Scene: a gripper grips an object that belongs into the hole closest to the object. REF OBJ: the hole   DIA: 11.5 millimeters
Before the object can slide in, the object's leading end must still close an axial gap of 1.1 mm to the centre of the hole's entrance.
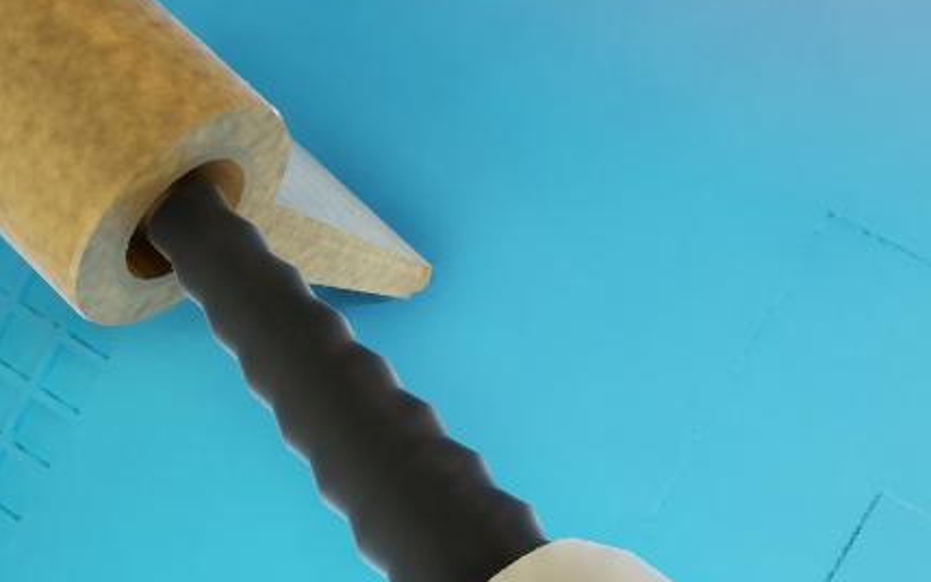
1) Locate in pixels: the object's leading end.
(184, 215)
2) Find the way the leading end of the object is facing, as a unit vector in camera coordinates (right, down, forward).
[-0.59, -0.70, 0.40]
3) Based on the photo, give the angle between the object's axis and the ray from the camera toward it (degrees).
57
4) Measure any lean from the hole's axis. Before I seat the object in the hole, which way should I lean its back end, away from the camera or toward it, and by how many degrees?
Away from the camera, by 6 degrees.
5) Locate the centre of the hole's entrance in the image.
(186, 220)
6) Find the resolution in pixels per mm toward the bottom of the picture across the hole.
13.4
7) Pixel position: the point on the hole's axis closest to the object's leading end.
(196, 229)
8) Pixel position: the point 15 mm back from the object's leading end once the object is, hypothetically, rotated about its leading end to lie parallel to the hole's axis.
(323, 349)
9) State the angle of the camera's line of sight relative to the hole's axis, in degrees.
63
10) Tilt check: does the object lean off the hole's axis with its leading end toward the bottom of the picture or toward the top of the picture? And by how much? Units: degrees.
6 deg up
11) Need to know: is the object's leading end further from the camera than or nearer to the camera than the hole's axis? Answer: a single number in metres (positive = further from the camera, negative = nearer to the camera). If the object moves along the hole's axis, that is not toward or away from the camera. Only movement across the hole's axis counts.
-0.003
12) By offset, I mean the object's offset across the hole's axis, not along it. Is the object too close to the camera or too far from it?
Too close
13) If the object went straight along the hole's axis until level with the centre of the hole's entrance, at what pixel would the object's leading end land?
(174, 205)
